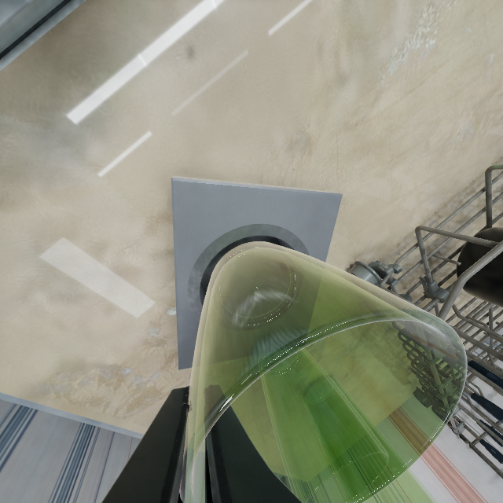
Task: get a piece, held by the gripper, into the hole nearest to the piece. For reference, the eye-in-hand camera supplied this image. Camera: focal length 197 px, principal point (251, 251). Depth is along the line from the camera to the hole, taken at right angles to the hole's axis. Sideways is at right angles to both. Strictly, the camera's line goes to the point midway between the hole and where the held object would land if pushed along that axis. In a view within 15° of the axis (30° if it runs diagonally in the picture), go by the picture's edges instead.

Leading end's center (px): (254, 283)
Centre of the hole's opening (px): (255, 287)
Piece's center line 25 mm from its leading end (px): (266, 304)
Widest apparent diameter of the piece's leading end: 90 px
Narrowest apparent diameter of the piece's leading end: 77 px
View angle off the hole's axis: 37°
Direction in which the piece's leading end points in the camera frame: [-0.25, -0.31, 0.92]
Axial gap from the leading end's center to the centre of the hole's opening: 3.5 mm
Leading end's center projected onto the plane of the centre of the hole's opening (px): (253, 281)
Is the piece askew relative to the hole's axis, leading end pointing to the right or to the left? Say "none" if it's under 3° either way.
none
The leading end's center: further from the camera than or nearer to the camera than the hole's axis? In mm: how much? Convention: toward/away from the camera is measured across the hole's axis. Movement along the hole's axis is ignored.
5.3 mm nearer
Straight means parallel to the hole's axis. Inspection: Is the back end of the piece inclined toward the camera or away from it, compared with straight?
The back end is inclined 4° toward the camera.
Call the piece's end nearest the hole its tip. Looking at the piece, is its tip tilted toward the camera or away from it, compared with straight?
away
